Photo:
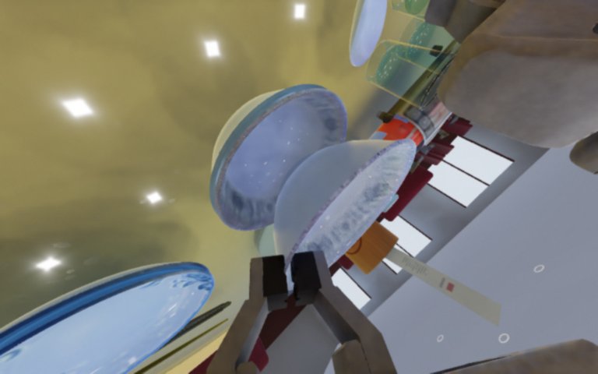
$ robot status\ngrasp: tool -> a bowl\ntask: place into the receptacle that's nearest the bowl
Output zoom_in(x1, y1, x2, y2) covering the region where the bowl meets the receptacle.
zoom_in(110, 50, 370, 310)
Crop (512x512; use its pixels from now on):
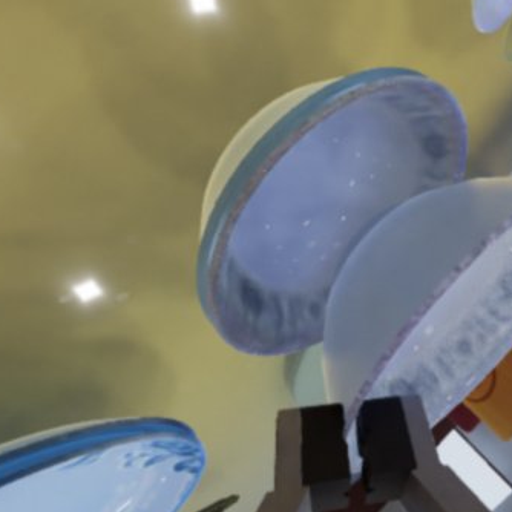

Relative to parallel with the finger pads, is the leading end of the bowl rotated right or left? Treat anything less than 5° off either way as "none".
Left

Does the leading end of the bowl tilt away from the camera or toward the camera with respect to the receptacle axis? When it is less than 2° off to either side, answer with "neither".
Away

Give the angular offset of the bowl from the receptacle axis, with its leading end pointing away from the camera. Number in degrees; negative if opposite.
6

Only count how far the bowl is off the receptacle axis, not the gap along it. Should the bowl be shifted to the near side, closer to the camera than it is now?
Yes

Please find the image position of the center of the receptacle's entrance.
(363, 241)

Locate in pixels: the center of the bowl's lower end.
(384, 258)

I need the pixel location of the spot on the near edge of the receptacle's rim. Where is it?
(274, 165)

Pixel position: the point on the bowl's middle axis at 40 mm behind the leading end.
(463, 326)

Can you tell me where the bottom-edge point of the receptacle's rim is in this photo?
(267, 354)

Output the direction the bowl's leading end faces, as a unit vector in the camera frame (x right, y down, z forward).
[-0.63, -0.58, 0.51]

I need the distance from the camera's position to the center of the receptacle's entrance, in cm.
13.4 cm

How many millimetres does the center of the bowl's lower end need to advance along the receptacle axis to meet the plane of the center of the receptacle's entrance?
5.9 mm

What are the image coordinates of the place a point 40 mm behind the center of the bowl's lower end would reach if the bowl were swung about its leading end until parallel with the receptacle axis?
(465, 328)

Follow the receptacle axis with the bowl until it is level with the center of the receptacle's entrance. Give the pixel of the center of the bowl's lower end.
(374, 249)

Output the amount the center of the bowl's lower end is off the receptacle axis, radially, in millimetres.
11.2 mm

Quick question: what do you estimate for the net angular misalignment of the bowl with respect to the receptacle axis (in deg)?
6°
